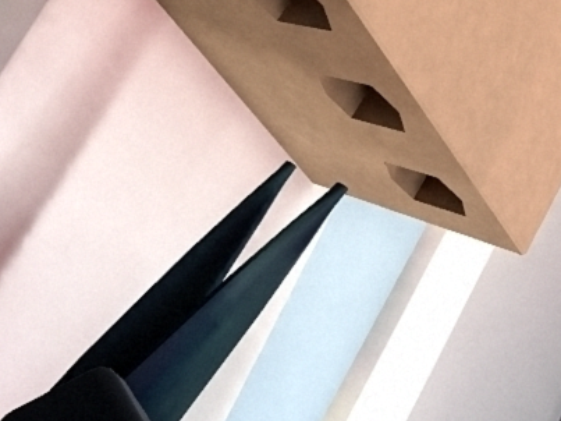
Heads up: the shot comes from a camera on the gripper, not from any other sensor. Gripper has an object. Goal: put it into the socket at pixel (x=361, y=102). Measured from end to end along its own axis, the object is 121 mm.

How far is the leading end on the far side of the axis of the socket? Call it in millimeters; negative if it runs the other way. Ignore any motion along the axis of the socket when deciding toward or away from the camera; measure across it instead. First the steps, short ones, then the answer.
Leading end at [317, 173], socket at [361, 102]
Gap along the axis ≈ 14.8 mm
Pushed straight in, it lands at [374, 81]
Its miss has a component of 24.9 px nearer to the camera
Scale that way ≈ 2.75 px/mm
Offset = 24.9 / 2.75 = 9.1 mm
Final answer: -9.1
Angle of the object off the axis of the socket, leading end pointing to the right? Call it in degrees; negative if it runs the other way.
8
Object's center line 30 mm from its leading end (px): [156, 359]
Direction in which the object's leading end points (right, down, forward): [0.66, -0.68, 0.32]
